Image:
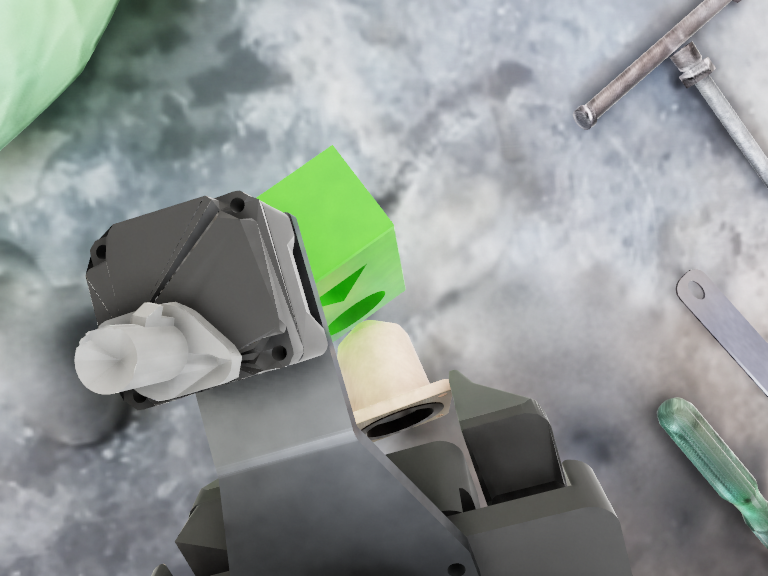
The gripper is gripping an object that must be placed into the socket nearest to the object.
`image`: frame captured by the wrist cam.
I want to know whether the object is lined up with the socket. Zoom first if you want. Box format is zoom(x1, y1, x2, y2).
zoom(260, 210, 520, 470)
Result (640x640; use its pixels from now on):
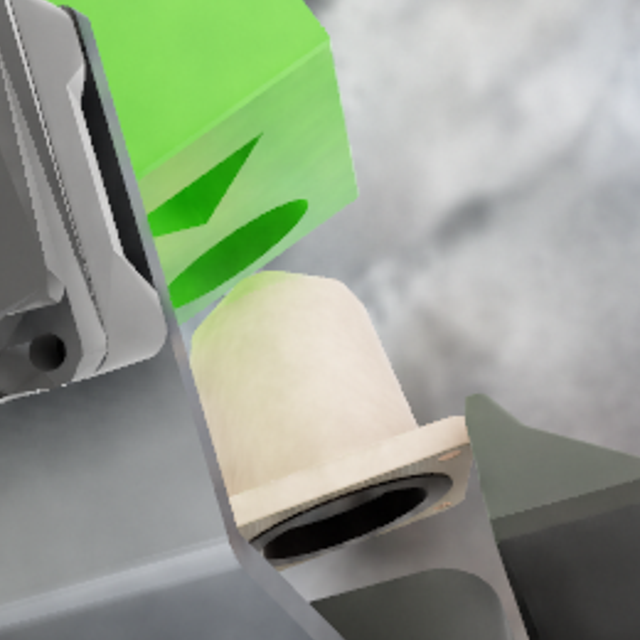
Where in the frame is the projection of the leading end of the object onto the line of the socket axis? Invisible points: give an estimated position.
[260, 293]
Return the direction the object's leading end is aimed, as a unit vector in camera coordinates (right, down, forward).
[-0.33, -0.84, 0.42]
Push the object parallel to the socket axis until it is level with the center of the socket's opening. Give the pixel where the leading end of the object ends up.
[230, 245]
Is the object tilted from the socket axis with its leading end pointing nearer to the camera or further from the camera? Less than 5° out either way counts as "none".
Further
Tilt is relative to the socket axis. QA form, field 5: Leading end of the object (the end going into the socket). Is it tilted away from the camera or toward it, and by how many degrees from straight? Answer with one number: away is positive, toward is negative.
13°
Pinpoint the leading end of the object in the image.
[257, 284]
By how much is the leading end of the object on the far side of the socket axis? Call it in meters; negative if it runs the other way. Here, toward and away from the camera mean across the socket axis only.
-0.009
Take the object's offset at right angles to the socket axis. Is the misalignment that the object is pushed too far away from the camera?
No
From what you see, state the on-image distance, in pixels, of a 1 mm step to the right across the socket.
5.7
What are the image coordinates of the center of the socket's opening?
[233, 256]
